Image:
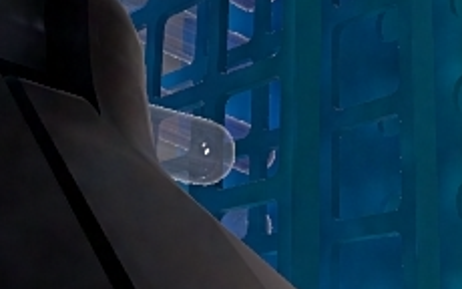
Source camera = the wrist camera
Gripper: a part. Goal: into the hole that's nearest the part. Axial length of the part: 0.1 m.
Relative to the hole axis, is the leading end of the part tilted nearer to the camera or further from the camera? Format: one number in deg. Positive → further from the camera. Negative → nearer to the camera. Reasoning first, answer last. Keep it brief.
If it were straight, the part would be seen about 53° from end-on
It's seen about 54° from end-on
Its tail end leans 54 - 53 = 1° further from the camera, so its leading end points nearer to the camera
=> -1
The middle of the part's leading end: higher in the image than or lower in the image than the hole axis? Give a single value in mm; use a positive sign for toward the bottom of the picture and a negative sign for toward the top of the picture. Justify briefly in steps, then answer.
Leading end at (228, 158), hole at (245, 133)
Gap along the axis ≈ 2.4 mm
Pushed straight in, it lands at (238, 161)
Its miss has a component of 29.0 px toward the bottom of the picture
Scale that way ≈ 5.49 px/mm
Offset = 29.0 / 5.49 = 5.3 mm
=> 5.3
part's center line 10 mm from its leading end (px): (183, 147)
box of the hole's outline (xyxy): [212, 72, 280, 191]
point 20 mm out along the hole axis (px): (156, 108)
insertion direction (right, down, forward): [0.86, 0.27, 0.43]
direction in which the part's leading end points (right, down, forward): [0.87, 0.26, 0.42]
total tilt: 1°
